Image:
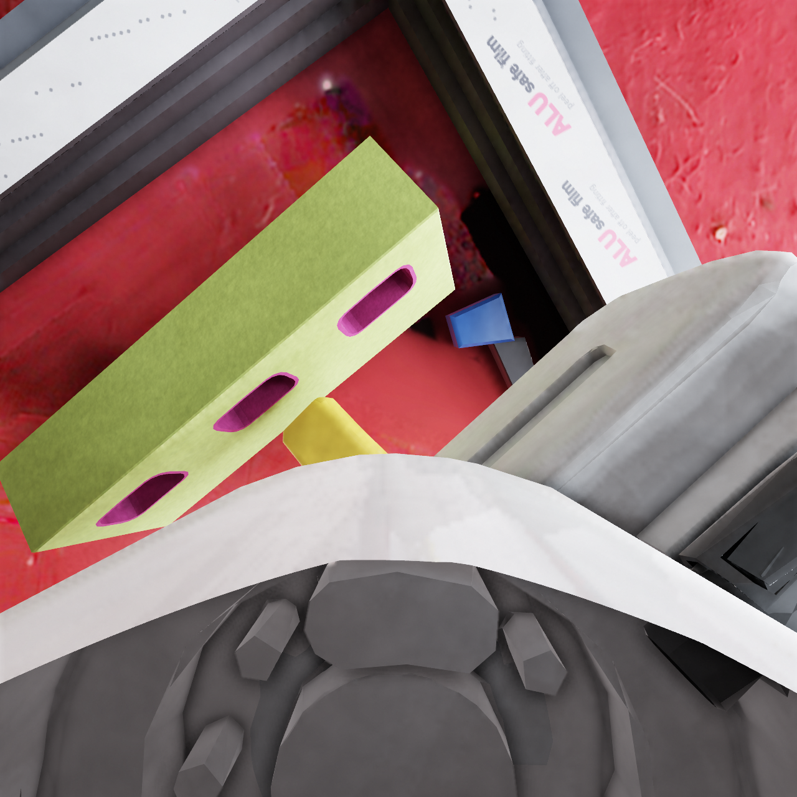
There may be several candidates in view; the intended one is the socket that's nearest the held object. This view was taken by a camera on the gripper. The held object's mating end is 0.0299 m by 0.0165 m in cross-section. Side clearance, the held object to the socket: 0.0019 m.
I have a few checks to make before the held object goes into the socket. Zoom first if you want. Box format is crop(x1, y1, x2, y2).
crop(200, 270, 400, 470)
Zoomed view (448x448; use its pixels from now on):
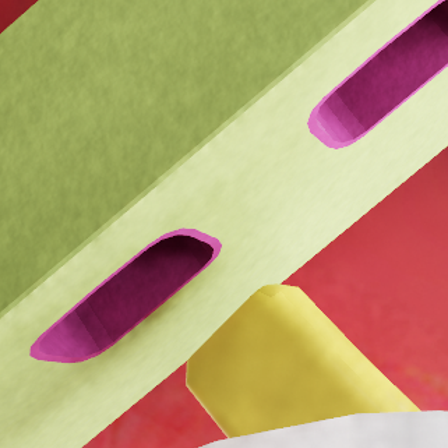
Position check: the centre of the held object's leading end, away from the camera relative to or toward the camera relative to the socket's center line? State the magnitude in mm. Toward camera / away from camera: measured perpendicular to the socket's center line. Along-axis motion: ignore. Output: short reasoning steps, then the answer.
Leading end at [232, 323], socket at [128, 298]
Gap along the axis ≈ 12.1 mm
Pushed straight in, it lands at [198, 274]
Its miss has a component of 16.8 px away from the camera
Scale that way ≈ 2.23 px/mm
Offset = 16.8 / 2.23 = 7.5 mm
Final answer: away, 7.5 mm
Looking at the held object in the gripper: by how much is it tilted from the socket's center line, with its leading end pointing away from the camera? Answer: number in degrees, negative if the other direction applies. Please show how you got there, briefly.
If it were straight, the held object would be seen about 70° from end-on
It's seen about 77° from end-on
Its back end leans 77 - 70 = 7° away from the camera, so its leading end points toward the camera
Final answer: -7
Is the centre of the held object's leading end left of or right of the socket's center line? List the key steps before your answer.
Leading end at [232, 323], socket at [128, 298]
Gap along the axis ≈ 12.1 mm
Pushed straight in, it lands at [198, 274]
Its miss has a component of 71.3 px right
Scale that way ≈ 5.52 px/mm
Offset = 71.3 / 5.52 = 12.9 mm
Final answer: right
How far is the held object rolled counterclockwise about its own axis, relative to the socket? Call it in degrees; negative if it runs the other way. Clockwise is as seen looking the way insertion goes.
7
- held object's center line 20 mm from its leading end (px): [301, 402]
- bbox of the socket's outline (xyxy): [39, 235, 213, 357]
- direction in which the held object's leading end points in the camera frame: [-0.67, -0.73, 0.11]
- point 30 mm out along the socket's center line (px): [216, 431]
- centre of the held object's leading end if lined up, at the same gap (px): [163, 350]
